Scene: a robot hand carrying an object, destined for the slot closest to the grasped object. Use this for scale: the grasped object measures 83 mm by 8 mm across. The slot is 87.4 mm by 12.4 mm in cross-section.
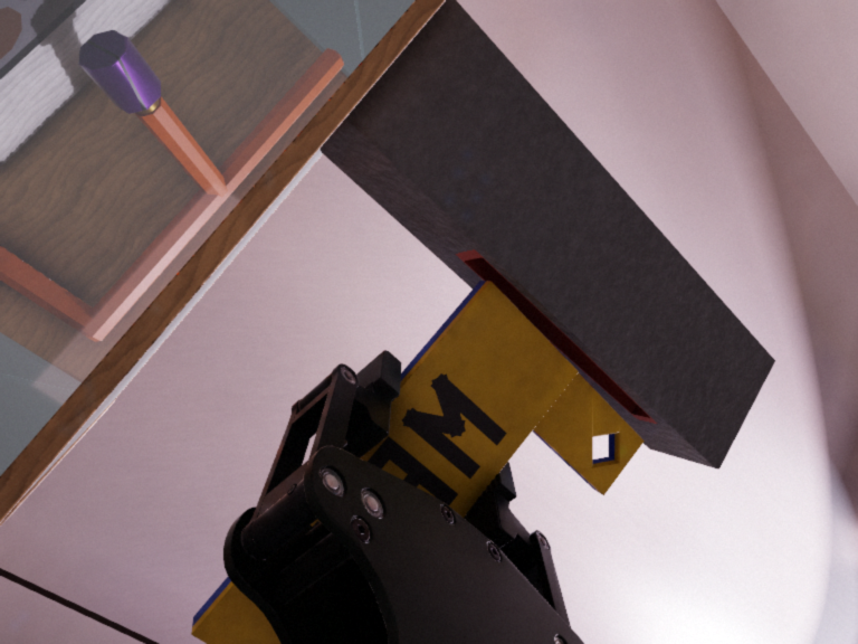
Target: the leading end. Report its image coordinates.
(567, 365)
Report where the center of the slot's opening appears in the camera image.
(563, 343)
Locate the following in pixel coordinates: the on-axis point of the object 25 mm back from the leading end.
(521, 423)
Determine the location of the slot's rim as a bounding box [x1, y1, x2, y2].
[464, 258, 649, 416]
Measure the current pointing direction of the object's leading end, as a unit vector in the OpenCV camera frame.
[0.64, -0.75, 0.15]
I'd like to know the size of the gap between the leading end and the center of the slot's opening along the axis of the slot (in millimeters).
5.6 mm
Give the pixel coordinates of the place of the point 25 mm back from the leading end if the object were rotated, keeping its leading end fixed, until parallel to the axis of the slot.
(528, 428)
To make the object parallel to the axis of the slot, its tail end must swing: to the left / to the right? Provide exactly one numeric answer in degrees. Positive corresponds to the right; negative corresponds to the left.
6
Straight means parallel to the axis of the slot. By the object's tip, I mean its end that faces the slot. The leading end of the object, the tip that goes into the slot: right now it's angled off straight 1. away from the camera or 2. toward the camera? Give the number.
2
